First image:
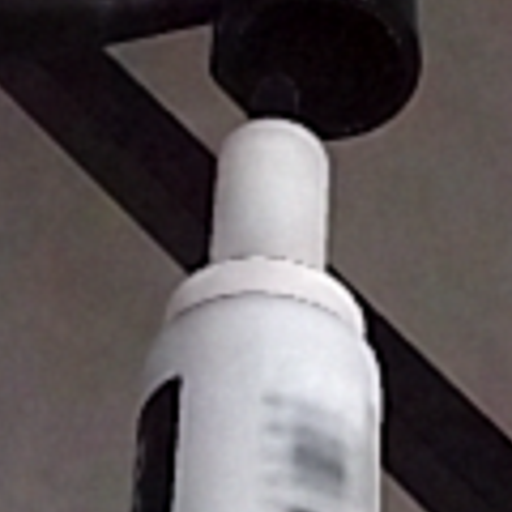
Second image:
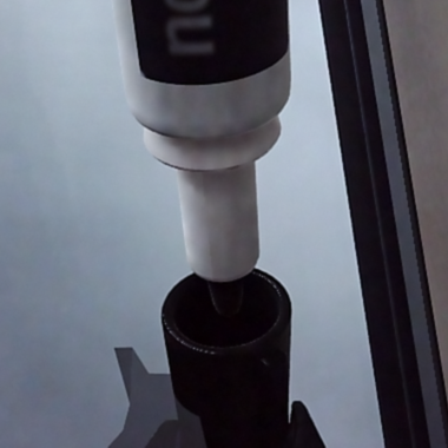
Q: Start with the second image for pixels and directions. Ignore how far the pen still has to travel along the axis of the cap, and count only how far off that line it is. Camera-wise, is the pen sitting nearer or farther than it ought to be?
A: nearer
